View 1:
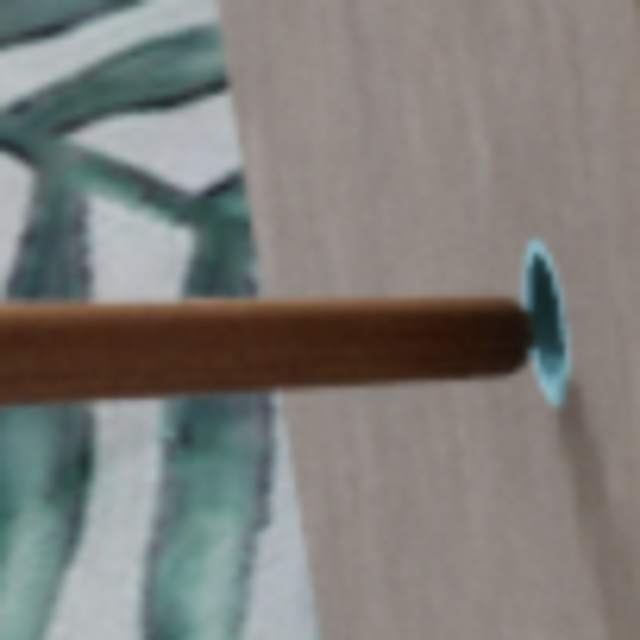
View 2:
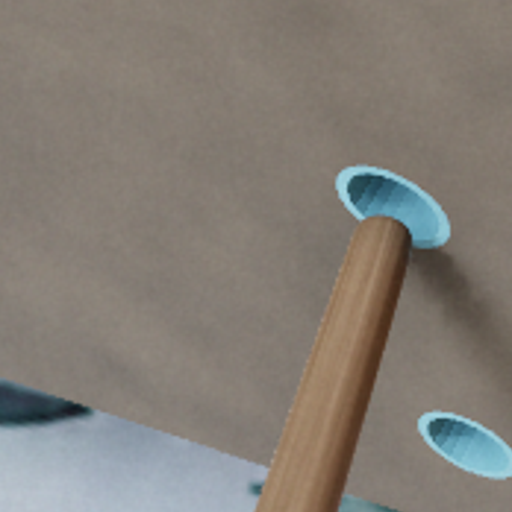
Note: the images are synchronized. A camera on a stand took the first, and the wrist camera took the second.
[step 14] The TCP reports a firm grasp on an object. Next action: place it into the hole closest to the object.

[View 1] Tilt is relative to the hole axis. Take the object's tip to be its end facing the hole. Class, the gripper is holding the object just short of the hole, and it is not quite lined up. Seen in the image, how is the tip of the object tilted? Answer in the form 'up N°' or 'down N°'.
down 5°
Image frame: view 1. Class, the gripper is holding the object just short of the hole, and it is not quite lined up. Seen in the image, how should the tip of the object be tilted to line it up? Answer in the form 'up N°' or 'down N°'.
up 5°
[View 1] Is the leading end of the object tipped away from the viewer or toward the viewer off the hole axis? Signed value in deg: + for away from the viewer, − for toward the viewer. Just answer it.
13
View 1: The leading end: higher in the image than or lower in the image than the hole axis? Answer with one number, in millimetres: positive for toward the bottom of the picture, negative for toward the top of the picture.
0.5
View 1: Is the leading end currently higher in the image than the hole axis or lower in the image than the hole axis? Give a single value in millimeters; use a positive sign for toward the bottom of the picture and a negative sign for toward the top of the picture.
0.5
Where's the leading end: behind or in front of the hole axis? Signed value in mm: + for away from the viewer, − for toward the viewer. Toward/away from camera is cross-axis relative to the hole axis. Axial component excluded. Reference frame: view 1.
-0.2
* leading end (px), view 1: (525, 335)
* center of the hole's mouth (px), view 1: (545, 322)
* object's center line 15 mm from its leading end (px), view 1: (218, 347)
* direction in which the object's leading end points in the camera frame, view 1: [0.89, -0.02, 0.46]
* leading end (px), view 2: (387, 226)
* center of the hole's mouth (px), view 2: (392, 207)
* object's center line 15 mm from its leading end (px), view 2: (322, 432)
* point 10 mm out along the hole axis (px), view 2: (315, 338)
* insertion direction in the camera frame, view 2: [0.42, -0.75, 0.51]
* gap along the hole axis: 1.1 mm
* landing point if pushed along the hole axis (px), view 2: (395, 212)
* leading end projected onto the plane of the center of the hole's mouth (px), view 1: (548, 332)
